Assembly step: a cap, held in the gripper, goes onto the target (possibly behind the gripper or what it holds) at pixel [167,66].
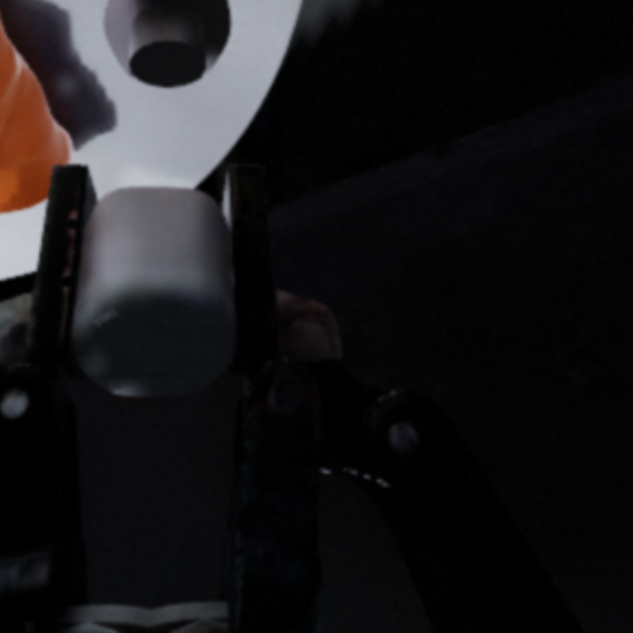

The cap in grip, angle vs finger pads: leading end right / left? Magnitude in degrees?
0 deg
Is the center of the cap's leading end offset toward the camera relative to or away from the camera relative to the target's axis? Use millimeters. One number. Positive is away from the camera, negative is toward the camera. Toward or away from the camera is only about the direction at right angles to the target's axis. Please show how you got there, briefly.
Leading end at (157, 252), target at (167, 66)
Gap along the axis ≈ 42.3 mm
Pushed straight on, it lands at (159, 87)
Its miss has a component of 21.8 px away from the camera
Scale that way ≈ 2.52 px/mm
Offset = 21.8 / 2.52 = 8.7 mm
Answer: +8.7
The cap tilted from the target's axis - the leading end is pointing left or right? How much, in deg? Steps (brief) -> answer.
Leading end at (157, 252)
20 mm back along its center line: (154, 349)
If it were straight, that would be at (156, 355)
The difference has a component of 1.5 px left
At about 5.41 px/mm, that's 1.5 / 5.41 = 0.3 mm
Its back end leans asin(0.3 / 20) = 1° that way, so its leading end points right
Answer: 1 deg right
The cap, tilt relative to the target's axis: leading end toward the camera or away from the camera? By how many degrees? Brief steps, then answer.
Leading end at (157, 252)
20 mm back along its center line: (154, 349)
If it were straight, that would be at (156, 355)
The difference has a component of 4.2 px toward the camera
At about 1.2 px/mm, that's 4.2 / 1.2 = 3.5 mm
Its back end leans asin(3.5 / 20) = 10° that way, so its leading end points away from the camera
Answer: 10 deg away
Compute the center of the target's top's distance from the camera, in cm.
13.9 cm
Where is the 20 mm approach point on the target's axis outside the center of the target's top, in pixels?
(167, 138)
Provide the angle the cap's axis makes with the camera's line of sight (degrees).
59
